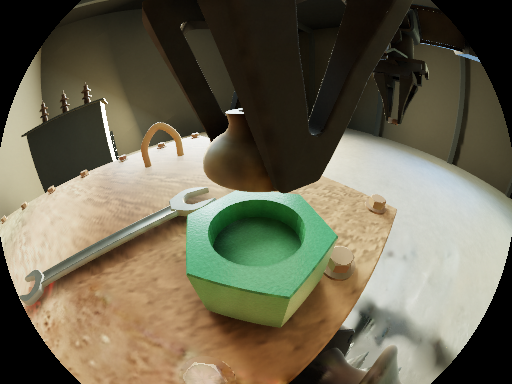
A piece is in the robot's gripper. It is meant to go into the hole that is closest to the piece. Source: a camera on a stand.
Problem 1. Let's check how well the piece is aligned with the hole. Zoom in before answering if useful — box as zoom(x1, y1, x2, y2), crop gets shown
zoom(180, 130, 360, 310)
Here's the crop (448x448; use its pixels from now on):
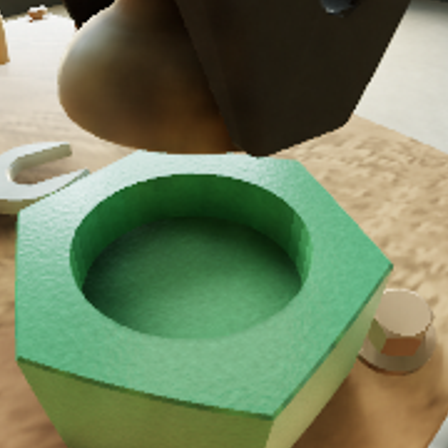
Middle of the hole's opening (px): (190, 239)
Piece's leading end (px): (204, 86)
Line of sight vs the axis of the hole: 48 deg
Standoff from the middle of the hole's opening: 29.5 mm
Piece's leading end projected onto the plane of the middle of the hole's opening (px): (205, 237)
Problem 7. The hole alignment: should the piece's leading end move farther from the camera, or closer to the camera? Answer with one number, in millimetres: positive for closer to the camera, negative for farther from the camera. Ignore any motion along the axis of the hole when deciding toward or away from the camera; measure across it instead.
0.6
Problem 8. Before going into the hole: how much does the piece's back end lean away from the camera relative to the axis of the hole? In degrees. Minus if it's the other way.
-1
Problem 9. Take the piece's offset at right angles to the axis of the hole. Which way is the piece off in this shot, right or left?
It's off to the right.
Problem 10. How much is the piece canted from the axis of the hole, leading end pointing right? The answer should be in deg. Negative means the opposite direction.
1
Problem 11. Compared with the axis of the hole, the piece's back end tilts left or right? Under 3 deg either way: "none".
none
